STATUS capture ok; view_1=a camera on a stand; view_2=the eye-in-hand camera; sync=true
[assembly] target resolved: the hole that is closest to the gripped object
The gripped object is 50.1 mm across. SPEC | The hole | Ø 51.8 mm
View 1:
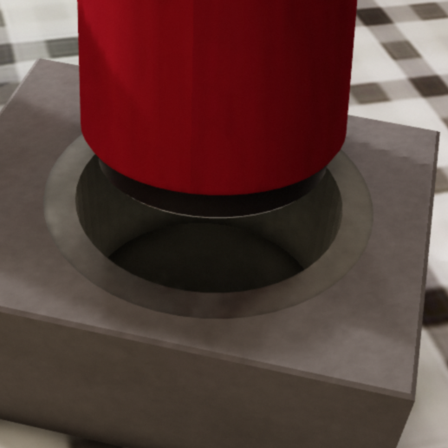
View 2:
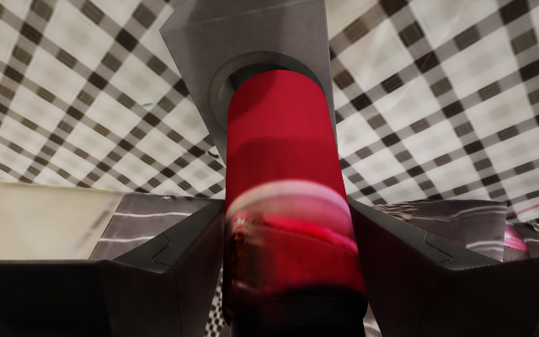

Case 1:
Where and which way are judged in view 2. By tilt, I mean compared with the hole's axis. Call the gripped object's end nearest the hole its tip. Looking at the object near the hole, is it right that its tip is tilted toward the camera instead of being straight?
No

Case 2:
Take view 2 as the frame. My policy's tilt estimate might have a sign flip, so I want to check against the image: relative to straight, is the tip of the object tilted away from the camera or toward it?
The tip is tilted away from the camera.

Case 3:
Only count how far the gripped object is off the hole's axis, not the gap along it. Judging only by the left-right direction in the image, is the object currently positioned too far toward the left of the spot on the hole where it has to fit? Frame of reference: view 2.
No

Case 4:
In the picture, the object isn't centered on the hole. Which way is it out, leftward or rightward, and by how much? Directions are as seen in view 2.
Rightward, 5.9 mm

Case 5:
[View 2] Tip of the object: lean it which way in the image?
Right

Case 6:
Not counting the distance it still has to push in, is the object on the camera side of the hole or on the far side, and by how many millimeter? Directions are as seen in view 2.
On the camera side, 3.4 mm.
